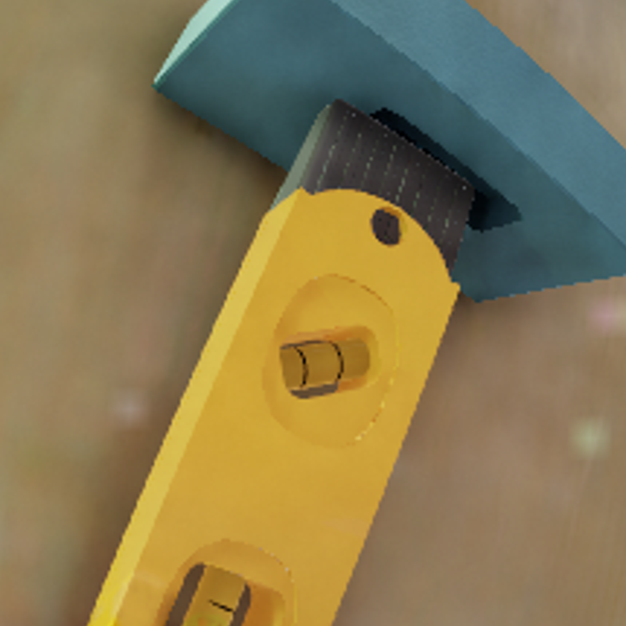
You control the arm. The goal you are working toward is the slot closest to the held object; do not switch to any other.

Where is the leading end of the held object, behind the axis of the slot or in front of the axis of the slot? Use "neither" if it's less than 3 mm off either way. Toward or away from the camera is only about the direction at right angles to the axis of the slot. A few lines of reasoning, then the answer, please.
Leading end at [400, 147], slot at [437, 173]
Gap along the axis ≈ 0.1 mm
Pushed straight in, it lands at [400, 147]
Its miss has a component of 10.7 px toward the viewer
Scale that way ≈ 2.28 px/mm
Offset = 10.7 / 2.28 = 4.7 mm
Answer: in front
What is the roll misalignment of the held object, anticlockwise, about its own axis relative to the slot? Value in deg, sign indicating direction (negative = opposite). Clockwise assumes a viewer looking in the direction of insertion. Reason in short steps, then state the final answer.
Across its leading end, its midline runs from [328, 102] to [467, 192]
Matched to the slot, that would run from [333, 99] to [462, 194]
So it's rolled about 6° anticlockwise
Answer: 6
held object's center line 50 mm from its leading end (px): [324, 331]
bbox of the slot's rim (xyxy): [341, 105, 529, 232]
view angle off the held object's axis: 56°
